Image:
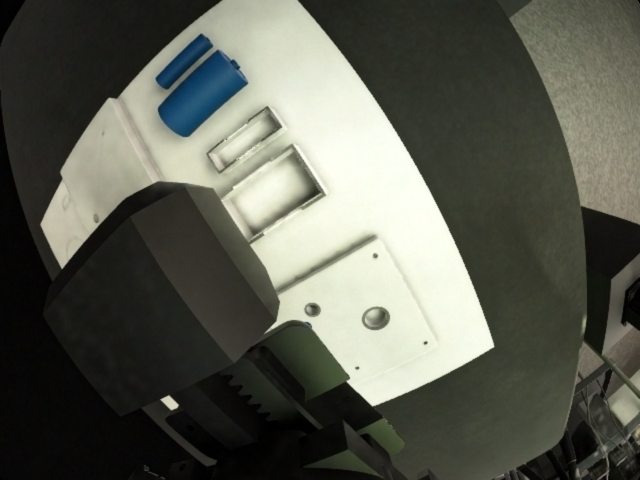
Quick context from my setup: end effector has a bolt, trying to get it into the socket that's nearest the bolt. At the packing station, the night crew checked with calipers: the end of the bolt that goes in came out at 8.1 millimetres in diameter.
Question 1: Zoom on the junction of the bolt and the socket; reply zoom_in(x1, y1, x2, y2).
zoom_in(250, 270, 350, 370)
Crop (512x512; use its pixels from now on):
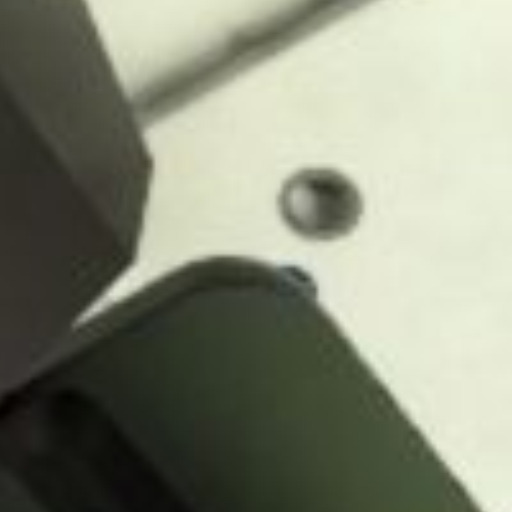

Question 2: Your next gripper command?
Shift the bolt 2.0 mm right and 4.5 mm away from the camera. Then push it straight in.
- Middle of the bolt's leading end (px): (286, 290)
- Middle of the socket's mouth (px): (320, 204)
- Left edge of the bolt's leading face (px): (255, 282)
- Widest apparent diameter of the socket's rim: 60 px
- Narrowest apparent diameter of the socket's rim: 50 px
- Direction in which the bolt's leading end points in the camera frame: [0.11, -0.27, 0.96]
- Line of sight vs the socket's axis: 31 degrees
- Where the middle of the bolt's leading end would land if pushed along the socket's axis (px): (312, 176)
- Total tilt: 2 degrees
